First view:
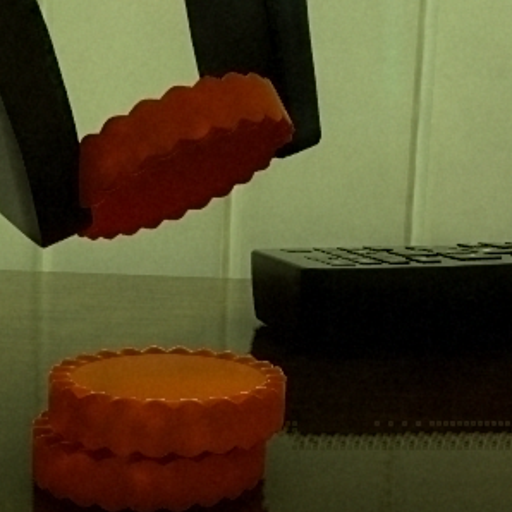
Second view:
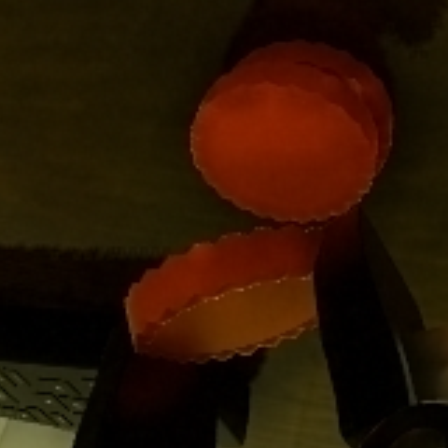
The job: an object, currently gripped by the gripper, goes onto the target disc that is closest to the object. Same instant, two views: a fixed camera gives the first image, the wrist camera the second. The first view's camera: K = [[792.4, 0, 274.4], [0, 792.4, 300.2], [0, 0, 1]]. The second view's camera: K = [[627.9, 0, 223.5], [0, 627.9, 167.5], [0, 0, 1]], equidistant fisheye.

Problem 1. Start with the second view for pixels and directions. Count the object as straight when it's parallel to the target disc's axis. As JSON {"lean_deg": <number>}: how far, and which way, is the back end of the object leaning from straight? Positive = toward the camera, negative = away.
{"lean_deg": -8}
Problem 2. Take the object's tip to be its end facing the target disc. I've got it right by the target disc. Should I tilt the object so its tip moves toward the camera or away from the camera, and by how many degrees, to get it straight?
Tip away from the camera, 8°
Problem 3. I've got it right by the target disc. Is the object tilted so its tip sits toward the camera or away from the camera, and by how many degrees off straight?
Tip toward the camera, 8°
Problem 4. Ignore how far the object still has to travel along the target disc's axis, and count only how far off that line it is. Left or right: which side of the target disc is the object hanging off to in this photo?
left
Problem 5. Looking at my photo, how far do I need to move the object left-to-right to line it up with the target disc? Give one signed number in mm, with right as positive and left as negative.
+2 mm
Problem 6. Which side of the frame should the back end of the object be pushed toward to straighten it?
Left
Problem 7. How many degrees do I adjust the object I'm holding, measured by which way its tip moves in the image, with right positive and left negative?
31°
